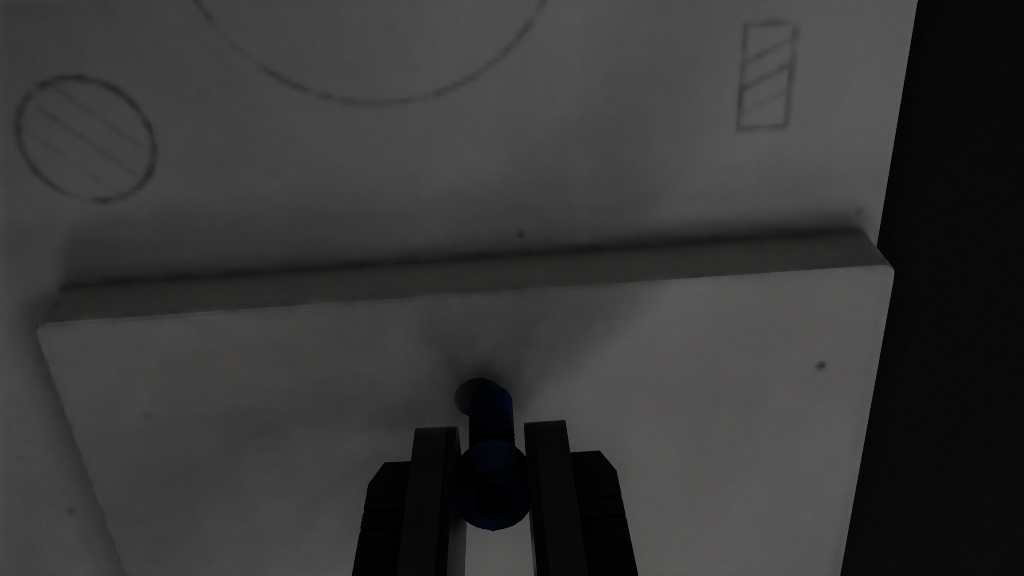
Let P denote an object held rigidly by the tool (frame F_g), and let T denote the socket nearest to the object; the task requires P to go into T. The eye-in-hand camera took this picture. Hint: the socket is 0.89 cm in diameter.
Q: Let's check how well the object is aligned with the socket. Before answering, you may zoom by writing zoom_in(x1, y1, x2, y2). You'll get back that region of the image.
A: zoom_in(400, 300, 620, 520)
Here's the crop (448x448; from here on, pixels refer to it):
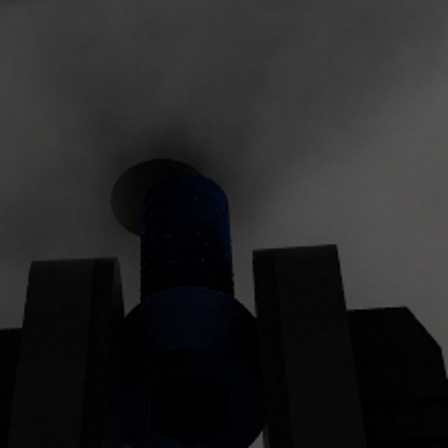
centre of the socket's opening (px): (161, 200)
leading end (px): (184, 206)
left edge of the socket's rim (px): (111, 203)
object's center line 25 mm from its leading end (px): (190, 386)
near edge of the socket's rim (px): (159, 160)
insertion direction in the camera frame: [-0.05, -0.51, 0.86]
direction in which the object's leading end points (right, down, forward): [-0.04, -0.47, 0.88]
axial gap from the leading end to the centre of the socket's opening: 1.5 mm
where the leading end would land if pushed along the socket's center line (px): (184, 196)

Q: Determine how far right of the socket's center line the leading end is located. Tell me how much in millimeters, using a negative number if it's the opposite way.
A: 2.1

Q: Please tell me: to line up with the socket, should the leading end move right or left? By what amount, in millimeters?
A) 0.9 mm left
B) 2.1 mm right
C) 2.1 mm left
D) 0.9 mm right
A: C

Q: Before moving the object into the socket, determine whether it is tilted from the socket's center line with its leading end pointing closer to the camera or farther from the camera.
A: farther

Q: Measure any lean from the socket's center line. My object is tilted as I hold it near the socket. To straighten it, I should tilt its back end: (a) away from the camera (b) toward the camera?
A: a

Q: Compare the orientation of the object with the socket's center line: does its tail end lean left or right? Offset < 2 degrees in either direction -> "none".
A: none

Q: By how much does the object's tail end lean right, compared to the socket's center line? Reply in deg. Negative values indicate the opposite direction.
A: -1

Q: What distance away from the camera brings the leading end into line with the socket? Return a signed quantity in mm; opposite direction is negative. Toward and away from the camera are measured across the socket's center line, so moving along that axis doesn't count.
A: 0.3

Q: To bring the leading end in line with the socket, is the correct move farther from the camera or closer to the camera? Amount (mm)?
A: farther, 0.3 mm
